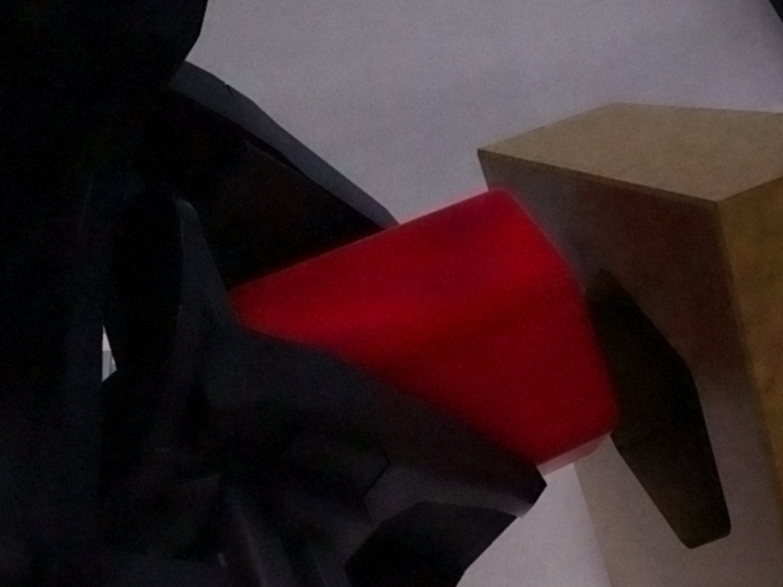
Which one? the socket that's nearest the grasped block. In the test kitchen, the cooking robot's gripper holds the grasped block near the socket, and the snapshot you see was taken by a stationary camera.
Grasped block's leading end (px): [555, 320]
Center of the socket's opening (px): [647, 413]
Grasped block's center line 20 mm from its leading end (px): [432, 373]
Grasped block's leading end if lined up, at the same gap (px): [608, 430]
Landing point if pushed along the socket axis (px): [594, 305]

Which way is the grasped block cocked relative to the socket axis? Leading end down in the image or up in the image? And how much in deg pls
Up, 1.2 degrees

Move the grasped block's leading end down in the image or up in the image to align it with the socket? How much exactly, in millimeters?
Down, 18.0 mm

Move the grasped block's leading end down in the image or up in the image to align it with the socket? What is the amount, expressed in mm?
Down, 18.0 mm

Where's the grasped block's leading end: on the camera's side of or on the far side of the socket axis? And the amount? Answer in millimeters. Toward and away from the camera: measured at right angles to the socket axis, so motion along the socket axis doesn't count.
Far side, 3.1 mm

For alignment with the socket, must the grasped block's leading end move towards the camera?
Yes

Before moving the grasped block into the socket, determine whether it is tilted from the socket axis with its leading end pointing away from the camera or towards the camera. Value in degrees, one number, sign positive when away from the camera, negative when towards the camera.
-1.1

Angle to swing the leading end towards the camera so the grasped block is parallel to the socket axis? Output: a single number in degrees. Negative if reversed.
-1.1
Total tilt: 1.6 degrees
